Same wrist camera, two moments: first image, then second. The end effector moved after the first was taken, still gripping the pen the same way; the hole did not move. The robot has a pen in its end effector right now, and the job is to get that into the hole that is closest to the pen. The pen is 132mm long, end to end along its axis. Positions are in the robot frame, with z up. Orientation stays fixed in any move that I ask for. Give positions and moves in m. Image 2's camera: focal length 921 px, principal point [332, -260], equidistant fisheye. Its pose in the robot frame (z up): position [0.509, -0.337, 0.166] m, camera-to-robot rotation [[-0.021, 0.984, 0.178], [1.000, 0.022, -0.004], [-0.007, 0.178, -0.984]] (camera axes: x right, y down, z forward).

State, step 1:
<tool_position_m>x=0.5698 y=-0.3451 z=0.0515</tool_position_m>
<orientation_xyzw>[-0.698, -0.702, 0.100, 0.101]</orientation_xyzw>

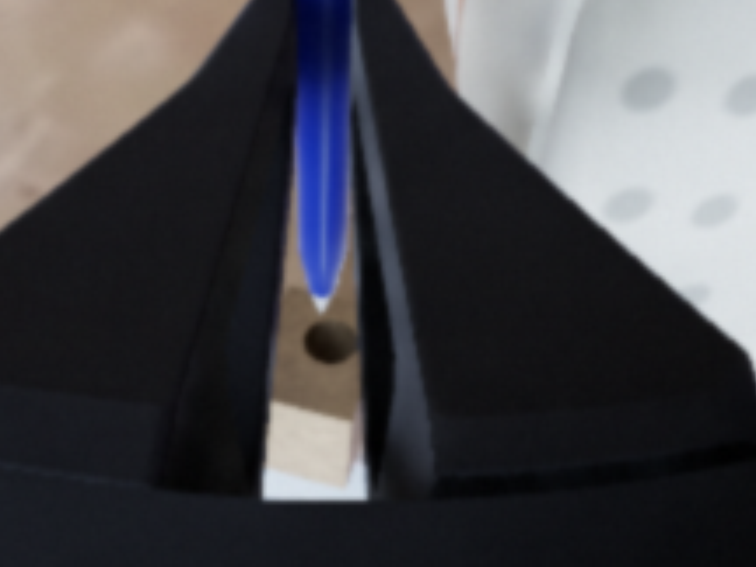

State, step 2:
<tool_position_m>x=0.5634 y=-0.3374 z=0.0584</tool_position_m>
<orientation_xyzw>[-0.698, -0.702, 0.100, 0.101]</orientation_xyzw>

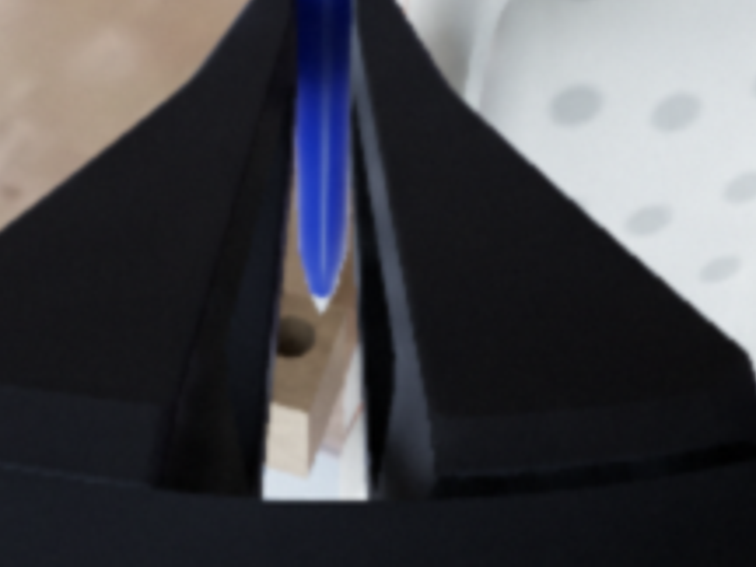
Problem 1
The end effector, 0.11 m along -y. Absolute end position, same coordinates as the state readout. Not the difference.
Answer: x=0.5634 y=-0.4474 z=0.0584
